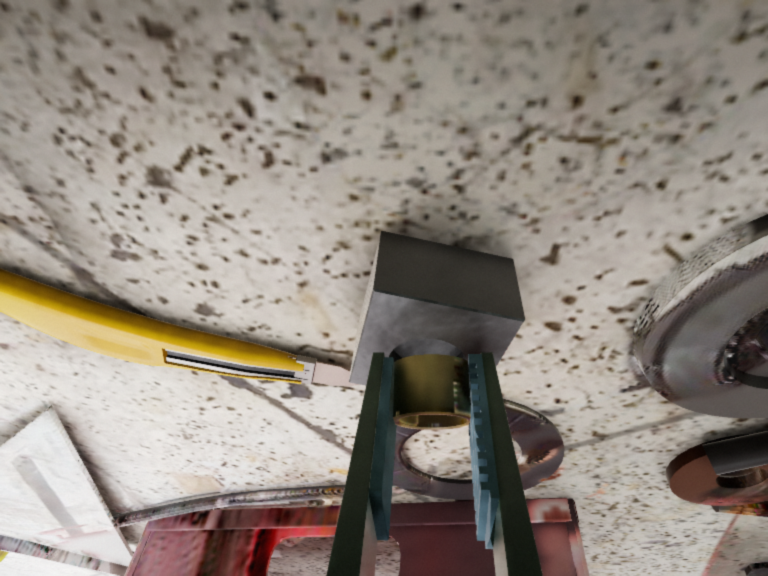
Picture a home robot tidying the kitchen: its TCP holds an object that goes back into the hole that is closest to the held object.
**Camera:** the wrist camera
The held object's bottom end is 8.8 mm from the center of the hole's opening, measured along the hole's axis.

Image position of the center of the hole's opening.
(427, 364)

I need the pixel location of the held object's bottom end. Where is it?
(432, 367)

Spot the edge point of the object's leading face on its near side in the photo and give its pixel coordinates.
(432, 353)

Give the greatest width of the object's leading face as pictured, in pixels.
81

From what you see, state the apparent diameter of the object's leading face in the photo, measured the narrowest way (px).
25

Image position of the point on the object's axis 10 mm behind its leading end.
(432, 398)

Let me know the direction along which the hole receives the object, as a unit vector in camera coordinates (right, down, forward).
[0.08, -0.67, 0.73]

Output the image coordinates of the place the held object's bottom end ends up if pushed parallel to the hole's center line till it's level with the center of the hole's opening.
(432, 346)

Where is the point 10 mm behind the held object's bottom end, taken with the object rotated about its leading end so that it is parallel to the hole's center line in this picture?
(431, 393)

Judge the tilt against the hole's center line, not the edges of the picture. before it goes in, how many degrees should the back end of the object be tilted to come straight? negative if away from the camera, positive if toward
+20°

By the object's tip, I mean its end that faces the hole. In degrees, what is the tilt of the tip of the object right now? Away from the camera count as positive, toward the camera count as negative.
-20°

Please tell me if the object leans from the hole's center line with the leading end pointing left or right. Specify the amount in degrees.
1° left

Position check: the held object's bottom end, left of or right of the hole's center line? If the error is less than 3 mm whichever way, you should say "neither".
neither

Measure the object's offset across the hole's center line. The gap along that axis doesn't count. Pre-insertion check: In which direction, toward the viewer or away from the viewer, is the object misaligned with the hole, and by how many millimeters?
Toward the viewer, 9.3 mm
